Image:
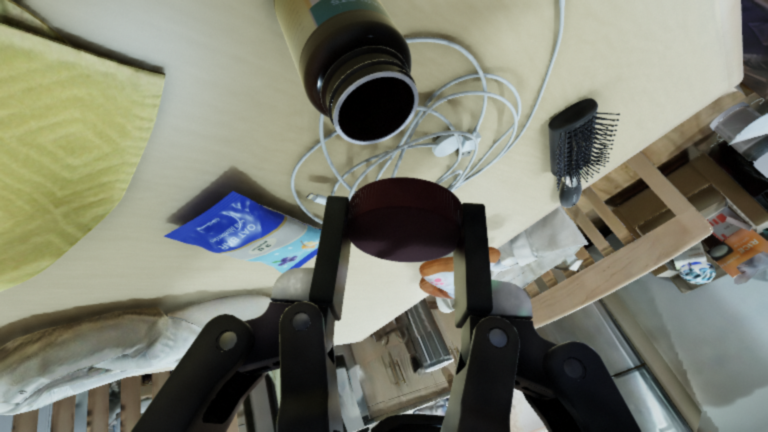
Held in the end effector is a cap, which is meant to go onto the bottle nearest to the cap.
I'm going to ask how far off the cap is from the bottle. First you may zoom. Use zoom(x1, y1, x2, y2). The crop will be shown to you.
zoom(270, 0, 540, 270)
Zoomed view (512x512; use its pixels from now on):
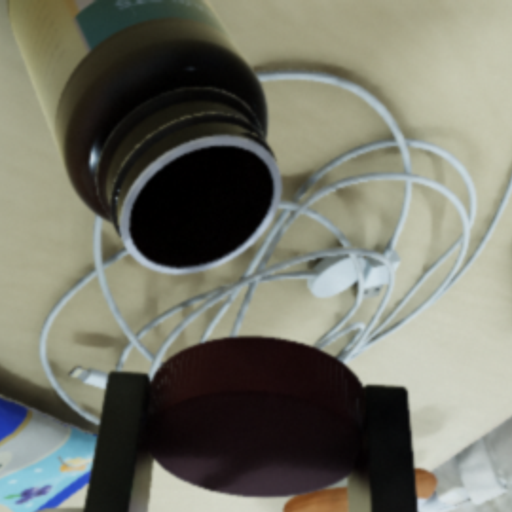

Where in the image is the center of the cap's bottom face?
(256, 402)

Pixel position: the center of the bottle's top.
(203, 212)

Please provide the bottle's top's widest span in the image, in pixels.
174

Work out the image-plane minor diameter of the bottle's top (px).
123

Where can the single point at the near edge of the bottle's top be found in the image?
(175, 149)

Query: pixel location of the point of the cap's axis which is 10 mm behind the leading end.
(253, 448)

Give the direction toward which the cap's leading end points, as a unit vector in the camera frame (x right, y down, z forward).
[0.08, -0.84, 0.53]

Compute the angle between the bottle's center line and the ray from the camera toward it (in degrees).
46

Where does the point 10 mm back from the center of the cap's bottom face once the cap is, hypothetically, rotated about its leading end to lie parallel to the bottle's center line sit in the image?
(276, 446)

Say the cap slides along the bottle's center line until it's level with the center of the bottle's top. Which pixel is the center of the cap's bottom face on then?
(188, 257)

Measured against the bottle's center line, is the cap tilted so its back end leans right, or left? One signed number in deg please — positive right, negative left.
-23

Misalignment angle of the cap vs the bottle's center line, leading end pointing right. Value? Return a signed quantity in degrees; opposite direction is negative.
+23

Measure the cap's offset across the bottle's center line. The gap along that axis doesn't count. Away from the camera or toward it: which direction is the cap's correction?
Toward the camera.

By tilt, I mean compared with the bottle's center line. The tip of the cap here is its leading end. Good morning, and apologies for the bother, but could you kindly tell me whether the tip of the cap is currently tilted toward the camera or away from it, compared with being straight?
Away

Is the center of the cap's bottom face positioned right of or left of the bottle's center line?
Left
